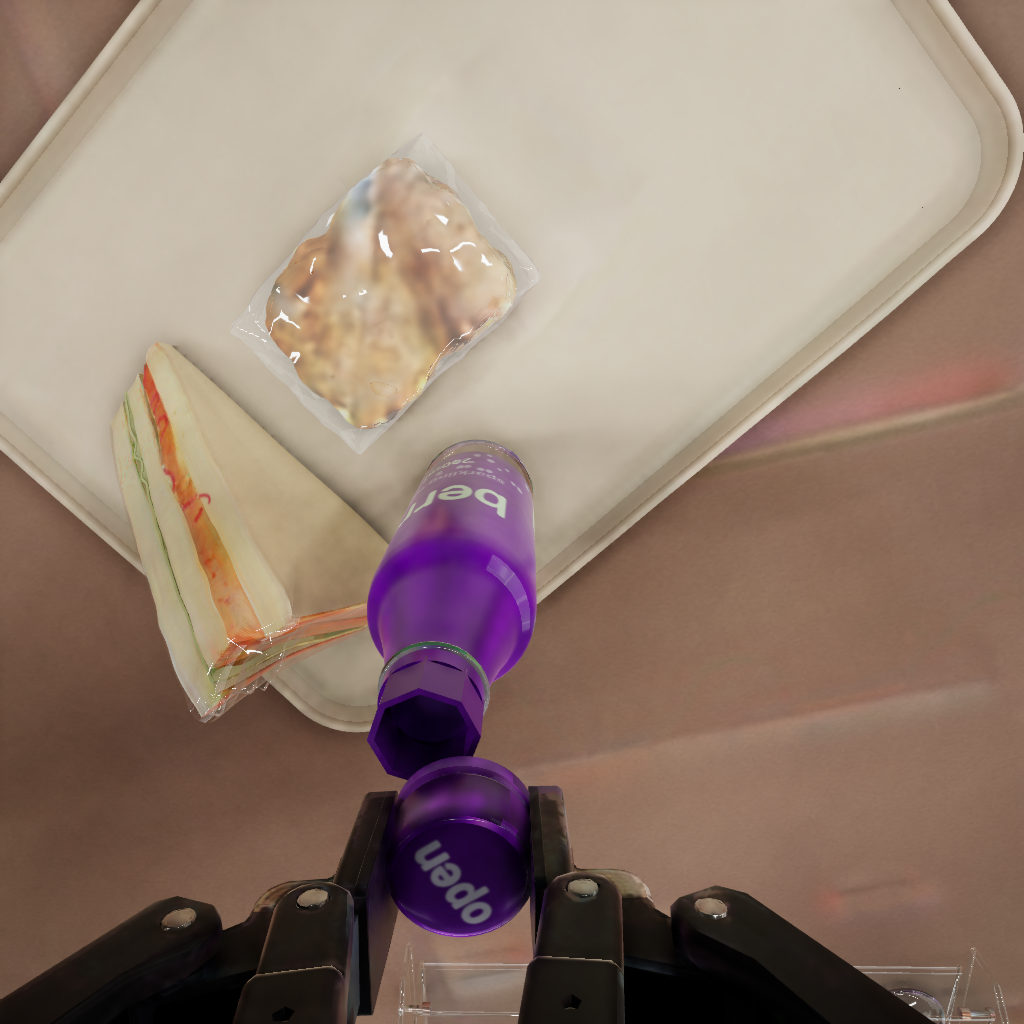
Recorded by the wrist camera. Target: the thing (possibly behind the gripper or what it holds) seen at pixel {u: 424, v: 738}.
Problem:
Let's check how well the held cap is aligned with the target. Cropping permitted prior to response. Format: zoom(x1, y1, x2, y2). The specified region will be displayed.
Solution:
zoom(310, 650, 610, 950)
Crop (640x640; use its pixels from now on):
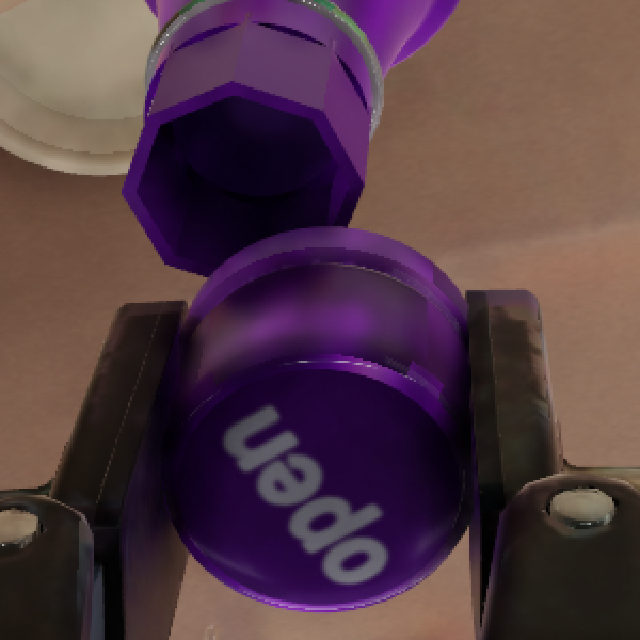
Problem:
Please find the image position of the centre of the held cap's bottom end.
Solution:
(330, 359)
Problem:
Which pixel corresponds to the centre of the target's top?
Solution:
(243, 188)
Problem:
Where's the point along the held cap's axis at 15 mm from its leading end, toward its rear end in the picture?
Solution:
(320, 470)
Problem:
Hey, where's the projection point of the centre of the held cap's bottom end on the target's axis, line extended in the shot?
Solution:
(231, 240)
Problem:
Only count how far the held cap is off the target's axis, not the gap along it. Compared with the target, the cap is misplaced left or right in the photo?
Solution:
Right
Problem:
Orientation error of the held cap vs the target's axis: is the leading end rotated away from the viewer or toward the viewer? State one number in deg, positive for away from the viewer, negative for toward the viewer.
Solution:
3
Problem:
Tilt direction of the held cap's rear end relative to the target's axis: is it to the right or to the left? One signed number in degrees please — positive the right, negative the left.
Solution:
1
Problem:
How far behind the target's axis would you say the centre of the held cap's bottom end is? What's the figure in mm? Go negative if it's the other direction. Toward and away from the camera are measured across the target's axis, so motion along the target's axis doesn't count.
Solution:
11.7
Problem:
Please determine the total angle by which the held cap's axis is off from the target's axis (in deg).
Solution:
3°
